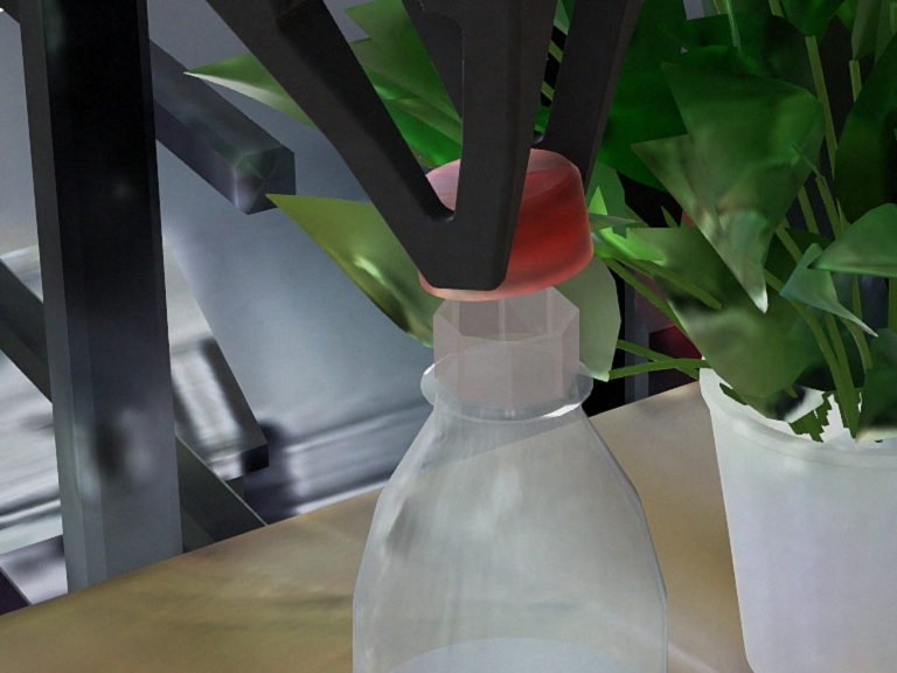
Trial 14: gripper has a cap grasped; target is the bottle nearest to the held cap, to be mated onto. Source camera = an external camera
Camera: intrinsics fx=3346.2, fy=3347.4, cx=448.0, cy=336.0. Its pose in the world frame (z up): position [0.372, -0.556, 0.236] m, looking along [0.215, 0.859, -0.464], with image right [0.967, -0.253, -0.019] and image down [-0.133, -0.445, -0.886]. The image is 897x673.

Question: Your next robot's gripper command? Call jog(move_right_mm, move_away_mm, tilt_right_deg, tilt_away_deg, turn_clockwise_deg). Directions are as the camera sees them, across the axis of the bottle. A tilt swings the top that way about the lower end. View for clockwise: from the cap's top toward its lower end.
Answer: jog(-0.1, 0.3, 9, -4, 0)

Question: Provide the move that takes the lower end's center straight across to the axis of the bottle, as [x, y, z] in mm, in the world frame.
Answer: [-0.1, 0.3, 0.0]

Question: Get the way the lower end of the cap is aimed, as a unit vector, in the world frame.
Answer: [0.14, -0.11, -0.98]

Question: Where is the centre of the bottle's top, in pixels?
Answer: [506, 311]

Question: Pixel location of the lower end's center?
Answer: [506, 264]

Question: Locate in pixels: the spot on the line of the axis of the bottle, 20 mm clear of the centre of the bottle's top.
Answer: [505, 215]

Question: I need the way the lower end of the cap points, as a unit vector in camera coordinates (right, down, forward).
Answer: [0.18, 0.90, 0.39]

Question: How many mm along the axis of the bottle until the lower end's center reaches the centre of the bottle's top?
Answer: 10.0 mm

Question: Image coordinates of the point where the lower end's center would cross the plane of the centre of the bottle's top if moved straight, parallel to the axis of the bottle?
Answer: [507, 312]
